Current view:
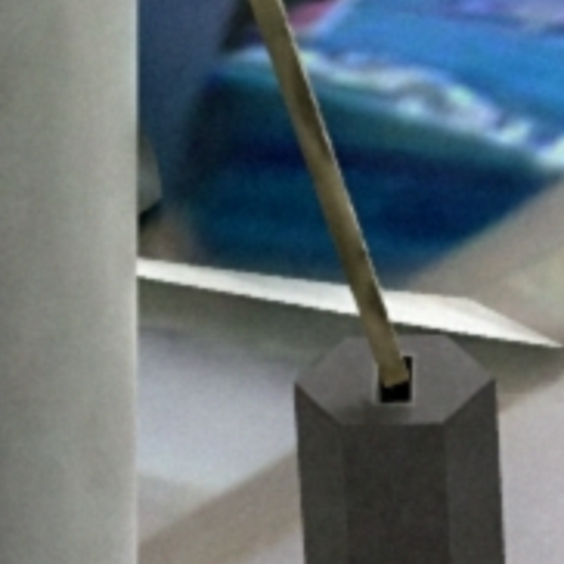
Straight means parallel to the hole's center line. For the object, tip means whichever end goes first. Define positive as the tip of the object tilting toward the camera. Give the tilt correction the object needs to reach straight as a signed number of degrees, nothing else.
-3
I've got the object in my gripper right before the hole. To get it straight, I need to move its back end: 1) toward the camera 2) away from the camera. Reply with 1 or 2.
1
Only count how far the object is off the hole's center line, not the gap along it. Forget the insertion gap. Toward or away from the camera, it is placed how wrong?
Too much toward the camera
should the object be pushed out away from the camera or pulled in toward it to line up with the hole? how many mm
pushed out away from the camera, 3.0 mm
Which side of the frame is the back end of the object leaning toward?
Left
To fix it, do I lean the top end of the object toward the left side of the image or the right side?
Right side
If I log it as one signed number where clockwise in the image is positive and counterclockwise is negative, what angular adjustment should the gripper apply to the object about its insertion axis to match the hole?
9°
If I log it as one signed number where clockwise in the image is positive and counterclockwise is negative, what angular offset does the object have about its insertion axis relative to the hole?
-9°
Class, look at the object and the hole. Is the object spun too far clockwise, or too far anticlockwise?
anticlockwise
